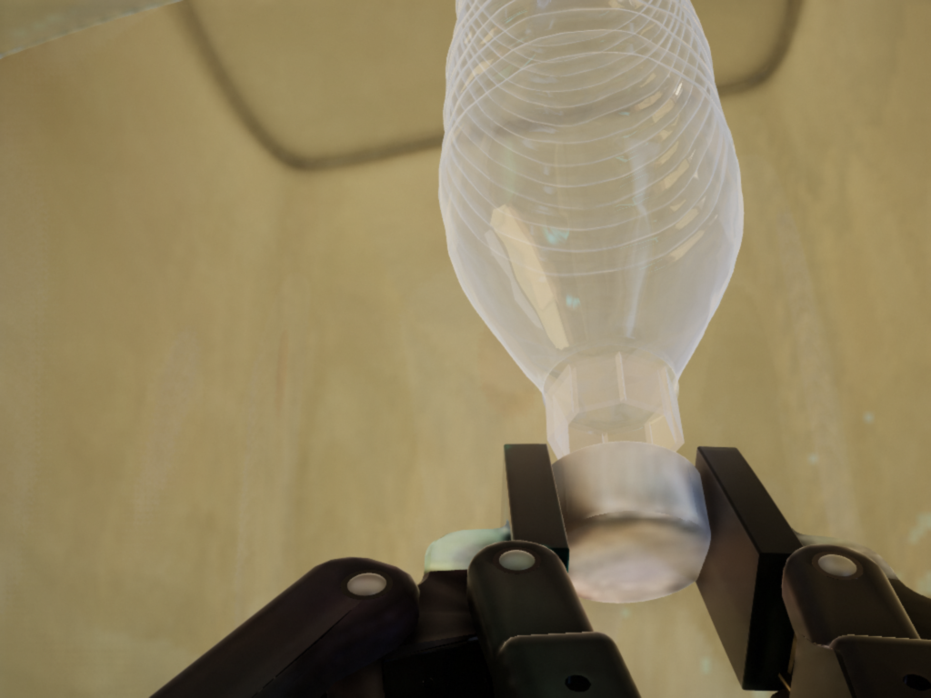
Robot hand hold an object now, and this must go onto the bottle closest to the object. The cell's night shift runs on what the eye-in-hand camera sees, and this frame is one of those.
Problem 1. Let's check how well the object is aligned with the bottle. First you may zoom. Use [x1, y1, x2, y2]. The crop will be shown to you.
[510, 330, 820, 640]
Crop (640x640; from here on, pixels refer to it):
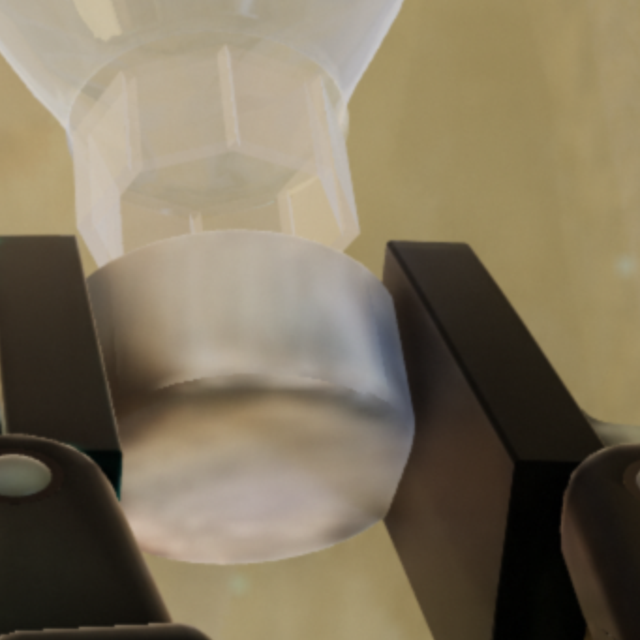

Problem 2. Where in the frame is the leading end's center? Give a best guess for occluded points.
(222, 329)

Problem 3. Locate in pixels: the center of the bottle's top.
(217, 230)

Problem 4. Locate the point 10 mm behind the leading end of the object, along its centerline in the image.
(234, 434)

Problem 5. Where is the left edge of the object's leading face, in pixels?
(49, 344)

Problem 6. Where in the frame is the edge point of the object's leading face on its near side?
(211, 221)

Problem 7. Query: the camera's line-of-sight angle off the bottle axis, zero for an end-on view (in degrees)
52.4

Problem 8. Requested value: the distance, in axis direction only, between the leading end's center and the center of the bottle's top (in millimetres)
6.7

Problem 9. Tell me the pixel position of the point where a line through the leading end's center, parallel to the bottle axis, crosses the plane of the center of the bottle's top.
(215, 263)

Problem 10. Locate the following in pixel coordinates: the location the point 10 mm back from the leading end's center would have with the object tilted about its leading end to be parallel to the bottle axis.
(233, 434)

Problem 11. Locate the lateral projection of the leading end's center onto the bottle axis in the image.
(224, 297)

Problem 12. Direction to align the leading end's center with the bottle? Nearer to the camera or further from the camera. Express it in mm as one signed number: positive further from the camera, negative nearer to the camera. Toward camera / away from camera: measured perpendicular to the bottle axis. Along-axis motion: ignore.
-4.4

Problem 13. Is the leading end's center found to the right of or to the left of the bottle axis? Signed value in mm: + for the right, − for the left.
-0.4
